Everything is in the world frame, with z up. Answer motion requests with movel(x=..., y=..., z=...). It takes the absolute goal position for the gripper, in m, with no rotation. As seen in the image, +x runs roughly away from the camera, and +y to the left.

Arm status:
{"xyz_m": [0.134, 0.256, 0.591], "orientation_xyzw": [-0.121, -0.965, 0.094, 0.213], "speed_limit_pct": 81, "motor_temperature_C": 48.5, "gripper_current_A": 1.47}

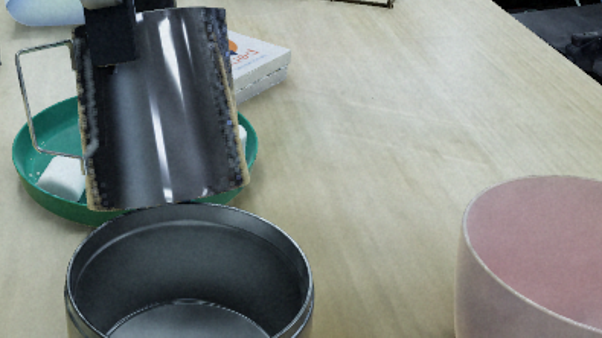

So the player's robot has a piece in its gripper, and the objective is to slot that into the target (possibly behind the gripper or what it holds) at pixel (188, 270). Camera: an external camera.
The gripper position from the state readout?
[0.134, 0.256, 0.591]

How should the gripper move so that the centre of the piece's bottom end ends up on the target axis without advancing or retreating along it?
movel(x=0.104, y=0.248, z=0.591)

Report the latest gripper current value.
1.47 A
